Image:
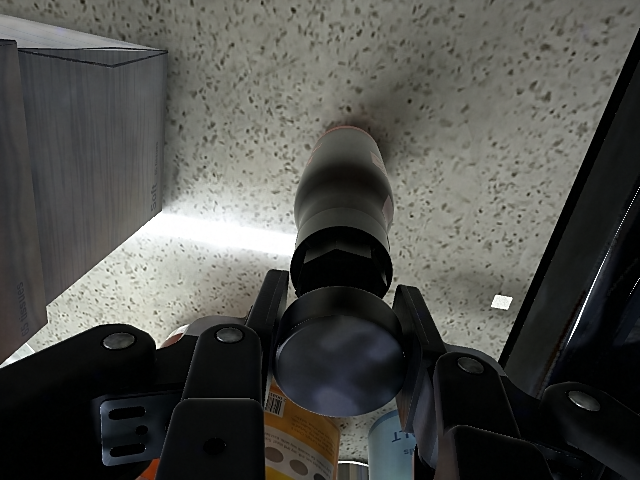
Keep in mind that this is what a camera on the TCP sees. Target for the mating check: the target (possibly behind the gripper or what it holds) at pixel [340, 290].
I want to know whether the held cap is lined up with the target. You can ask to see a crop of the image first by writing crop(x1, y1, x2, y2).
crop(240, 190, 460, 410)
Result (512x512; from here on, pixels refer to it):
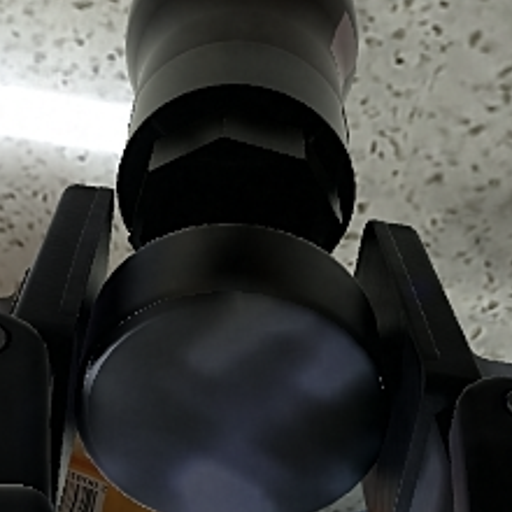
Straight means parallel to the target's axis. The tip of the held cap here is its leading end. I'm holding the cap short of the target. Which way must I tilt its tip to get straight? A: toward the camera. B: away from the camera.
B
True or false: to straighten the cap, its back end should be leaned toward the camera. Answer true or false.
true
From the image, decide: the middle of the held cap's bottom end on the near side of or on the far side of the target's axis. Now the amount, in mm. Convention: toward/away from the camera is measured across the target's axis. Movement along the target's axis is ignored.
4 mm to the far side
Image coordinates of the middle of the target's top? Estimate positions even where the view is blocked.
[233, 233]
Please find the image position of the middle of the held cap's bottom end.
[231, 340]
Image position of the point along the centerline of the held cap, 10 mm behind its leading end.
[230, 404]
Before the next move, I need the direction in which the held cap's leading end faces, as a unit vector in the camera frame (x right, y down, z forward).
[0.05, -0.44, 0.90]
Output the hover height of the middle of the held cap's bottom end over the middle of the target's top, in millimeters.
16
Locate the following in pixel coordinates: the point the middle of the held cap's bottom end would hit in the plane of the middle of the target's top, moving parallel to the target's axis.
[234, 261]
